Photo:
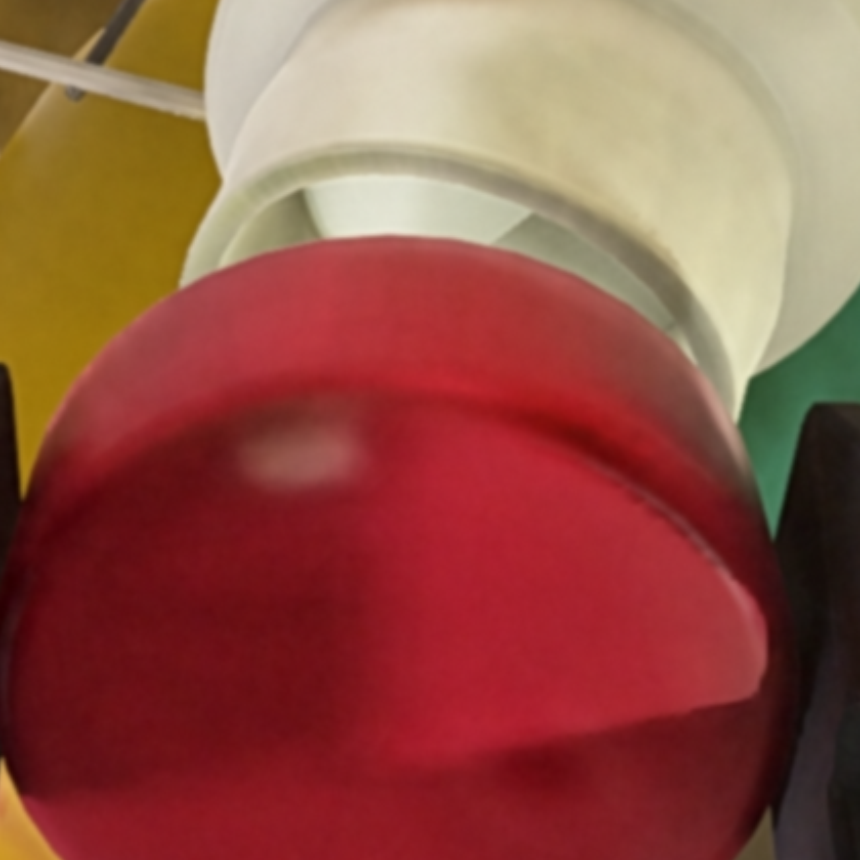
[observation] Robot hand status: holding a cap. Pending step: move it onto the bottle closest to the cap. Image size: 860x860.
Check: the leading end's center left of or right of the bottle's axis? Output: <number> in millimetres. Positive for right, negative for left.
1
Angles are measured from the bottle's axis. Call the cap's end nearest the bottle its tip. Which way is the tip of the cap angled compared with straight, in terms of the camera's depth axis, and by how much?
Away from the camera, 20°
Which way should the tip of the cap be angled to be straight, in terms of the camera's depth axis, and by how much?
Toward the camera, 20°
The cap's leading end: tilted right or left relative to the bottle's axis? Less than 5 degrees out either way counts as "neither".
left
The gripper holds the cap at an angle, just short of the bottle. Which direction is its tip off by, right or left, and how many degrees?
Left, 12 degrees
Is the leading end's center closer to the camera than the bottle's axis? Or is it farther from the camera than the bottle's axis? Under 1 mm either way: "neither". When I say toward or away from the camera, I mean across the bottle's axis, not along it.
neither
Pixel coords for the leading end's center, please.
(384, 565)
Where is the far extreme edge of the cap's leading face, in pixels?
(306, 823)
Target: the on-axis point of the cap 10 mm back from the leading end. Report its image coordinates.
(383, 686)
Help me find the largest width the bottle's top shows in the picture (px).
581
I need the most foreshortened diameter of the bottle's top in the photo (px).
395
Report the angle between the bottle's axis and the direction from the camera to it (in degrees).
47
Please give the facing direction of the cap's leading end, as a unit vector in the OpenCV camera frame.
[0.10, -0.55, 0.83]
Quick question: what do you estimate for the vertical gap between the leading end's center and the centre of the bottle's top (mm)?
14
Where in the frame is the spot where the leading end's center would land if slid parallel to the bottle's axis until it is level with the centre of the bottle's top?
(453, 389)
